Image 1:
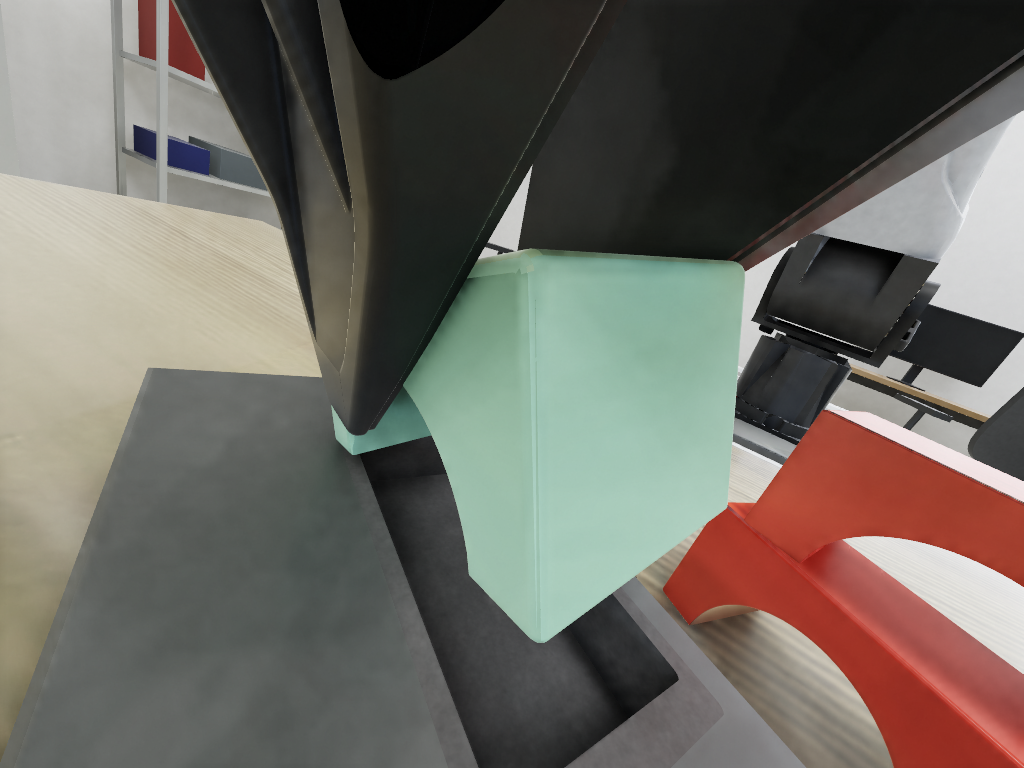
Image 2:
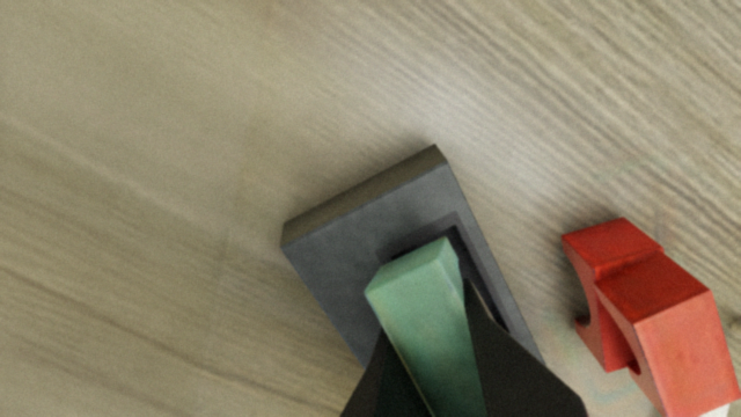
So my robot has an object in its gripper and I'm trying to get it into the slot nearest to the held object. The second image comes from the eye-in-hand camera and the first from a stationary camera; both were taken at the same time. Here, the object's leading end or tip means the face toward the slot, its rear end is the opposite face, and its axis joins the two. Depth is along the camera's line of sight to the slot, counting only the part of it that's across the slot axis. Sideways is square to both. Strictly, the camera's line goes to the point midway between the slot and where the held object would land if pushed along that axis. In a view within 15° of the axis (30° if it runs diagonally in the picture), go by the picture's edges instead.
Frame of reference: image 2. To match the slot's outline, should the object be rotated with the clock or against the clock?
with
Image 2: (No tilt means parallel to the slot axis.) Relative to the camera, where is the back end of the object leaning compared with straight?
Toward the camera
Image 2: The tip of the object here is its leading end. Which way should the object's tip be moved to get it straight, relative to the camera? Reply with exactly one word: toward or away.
toward
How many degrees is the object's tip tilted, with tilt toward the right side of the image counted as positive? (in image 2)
13.9°
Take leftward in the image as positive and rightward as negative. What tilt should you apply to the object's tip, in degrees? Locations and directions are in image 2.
13.9°
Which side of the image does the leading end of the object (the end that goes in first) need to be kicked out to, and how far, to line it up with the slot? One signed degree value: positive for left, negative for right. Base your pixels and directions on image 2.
13.9°
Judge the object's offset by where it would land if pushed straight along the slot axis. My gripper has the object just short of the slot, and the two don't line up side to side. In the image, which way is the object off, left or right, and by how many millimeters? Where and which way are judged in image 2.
Left, 4 mm
